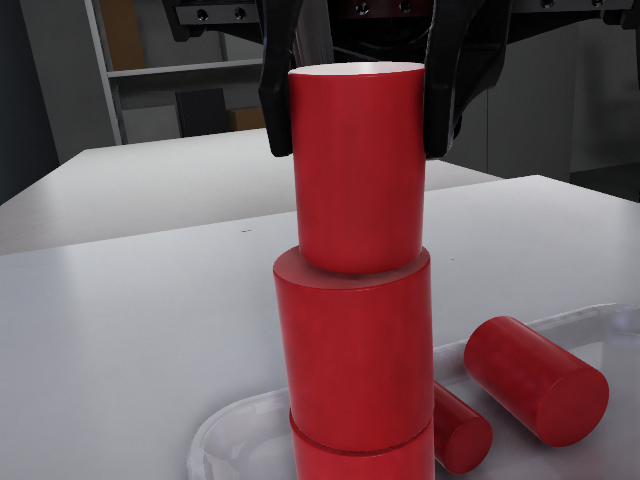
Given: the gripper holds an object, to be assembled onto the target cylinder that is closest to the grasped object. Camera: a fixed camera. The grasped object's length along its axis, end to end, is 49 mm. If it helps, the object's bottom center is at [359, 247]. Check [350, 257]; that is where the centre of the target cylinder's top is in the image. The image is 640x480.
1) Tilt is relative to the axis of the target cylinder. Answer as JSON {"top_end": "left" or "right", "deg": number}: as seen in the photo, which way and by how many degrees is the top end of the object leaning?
{"top_end": "right", "deg": 3}
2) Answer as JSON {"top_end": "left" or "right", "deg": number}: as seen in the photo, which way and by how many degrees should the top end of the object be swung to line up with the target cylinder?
{"top_end": "left", "deg": 3}
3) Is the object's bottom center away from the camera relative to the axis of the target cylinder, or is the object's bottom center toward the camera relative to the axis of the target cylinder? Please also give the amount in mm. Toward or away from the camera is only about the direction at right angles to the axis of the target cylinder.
away, 1 mm
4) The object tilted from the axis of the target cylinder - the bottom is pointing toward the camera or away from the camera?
away
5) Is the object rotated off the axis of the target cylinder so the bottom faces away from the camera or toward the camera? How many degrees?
away, 5 deg
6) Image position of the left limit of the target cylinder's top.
[272, 263]
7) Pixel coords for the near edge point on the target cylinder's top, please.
[352, 289]
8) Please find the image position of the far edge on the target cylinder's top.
[349, 233]
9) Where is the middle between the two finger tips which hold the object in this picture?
[355, 124]
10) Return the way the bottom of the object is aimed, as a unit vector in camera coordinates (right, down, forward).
[0.04, 0.92, 0.40]
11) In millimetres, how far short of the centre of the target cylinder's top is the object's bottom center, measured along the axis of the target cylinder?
3 mm
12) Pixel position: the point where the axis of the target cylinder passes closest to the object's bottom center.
[349, 249]
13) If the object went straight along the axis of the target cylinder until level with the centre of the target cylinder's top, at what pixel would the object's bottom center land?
[360, 255]
